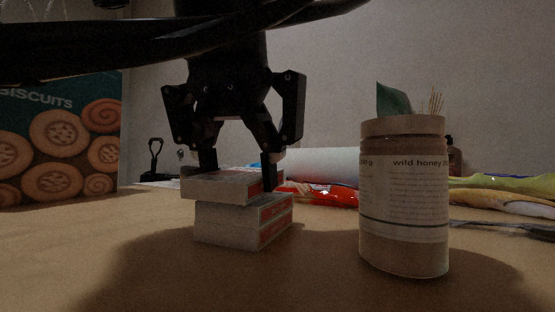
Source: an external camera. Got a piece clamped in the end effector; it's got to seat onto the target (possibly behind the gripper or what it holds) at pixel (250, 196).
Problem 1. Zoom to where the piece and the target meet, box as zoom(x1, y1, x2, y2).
zoom(100, 60, 350, 310)
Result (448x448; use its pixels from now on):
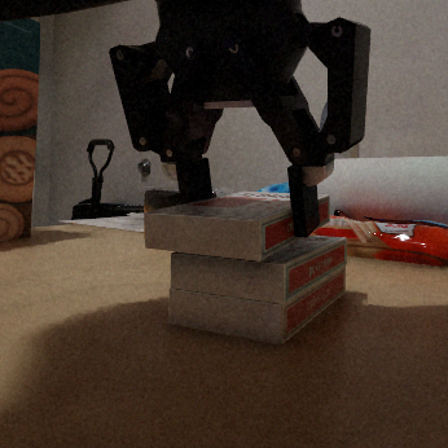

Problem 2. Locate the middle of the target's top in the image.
(270, 243)

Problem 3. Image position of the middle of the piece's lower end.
(249, 233)

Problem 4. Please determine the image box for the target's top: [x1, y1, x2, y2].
[169, 231, 347, 264]

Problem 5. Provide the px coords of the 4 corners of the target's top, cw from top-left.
(169, 252), (261, 231), (347, 237), (284, 264)

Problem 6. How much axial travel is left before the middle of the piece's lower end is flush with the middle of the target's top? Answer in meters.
0.006 m

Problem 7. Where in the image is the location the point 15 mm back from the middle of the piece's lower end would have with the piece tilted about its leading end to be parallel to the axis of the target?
(250, 207)

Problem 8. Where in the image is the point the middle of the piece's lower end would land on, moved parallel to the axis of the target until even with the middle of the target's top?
(249, 245)

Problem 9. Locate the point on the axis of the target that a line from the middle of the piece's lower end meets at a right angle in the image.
(270, 232)

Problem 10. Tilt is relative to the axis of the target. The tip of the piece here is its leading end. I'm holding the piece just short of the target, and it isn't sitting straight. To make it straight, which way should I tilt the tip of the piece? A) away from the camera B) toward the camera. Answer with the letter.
B

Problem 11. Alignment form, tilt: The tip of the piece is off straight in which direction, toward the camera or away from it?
The tip is off straight by 5.1° away from the camera.

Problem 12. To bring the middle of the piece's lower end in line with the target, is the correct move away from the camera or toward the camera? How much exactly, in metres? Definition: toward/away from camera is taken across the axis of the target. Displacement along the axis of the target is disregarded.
Hard to tell from this view: somewhere between 0.011 m toward and 0.008 m away. I'd look again from closer, or from another side.

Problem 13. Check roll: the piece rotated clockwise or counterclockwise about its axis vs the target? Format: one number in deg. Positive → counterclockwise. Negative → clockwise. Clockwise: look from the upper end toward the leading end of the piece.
0.9

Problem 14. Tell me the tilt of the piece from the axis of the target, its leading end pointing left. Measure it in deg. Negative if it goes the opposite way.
-1.9

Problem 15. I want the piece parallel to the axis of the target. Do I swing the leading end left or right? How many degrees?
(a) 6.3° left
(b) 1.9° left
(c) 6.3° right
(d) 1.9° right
b
